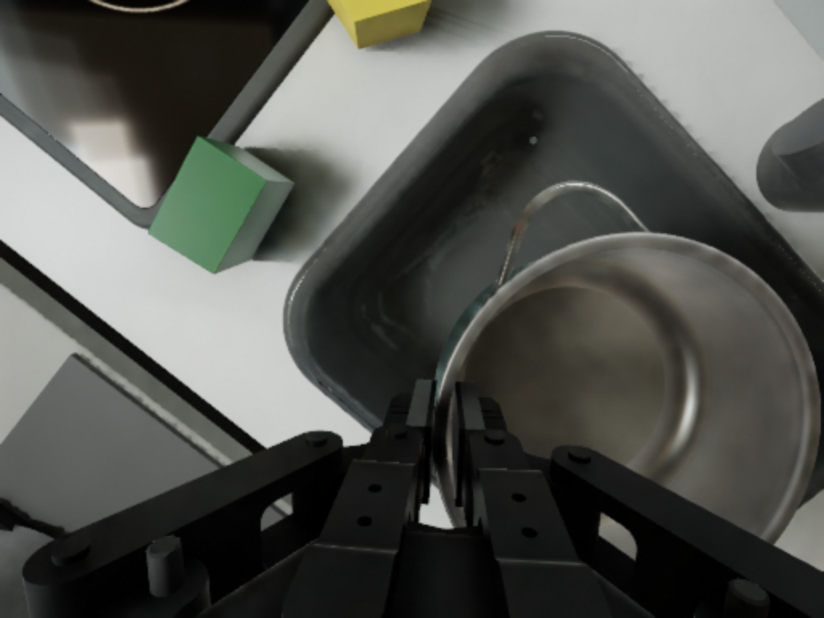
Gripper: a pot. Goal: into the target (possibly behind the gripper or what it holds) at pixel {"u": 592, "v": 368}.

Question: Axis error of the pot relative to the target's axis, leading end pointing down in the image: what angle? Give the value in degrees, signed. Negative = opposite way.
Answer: 8.2

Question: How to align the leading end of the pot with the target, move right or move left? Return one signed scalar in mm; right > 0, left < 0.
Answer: 14

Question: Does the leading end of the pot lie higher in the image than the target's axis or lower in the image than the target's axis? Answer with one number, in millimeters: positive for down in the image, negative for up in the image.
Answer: 6

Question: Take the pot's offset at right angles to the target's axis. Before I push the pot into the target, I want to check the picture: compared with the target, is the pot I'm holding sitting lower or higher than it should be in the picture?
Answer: lower

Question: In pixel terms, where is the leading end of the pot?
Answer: [564, 389]

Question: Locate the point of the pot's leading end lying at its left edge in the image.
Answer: [446, 391]

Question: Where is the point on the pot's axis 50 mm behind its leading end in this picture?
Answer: [627, 432]

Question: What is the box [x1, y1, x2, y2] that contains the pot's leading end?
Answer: [446, 270, 679, 504]

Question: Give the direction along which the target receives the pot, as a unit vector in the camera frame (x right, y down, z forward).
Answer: [0.01, -0.23, 0.97]

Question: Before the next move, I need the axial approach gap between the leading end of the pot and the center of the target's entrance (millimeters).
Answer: 10 mm

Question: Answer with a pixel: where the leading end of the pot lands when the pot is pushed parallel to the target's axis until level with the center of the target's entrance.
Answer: [558, 381]

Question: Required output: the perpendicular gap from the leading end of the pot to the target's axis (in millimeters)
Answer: 16 mm
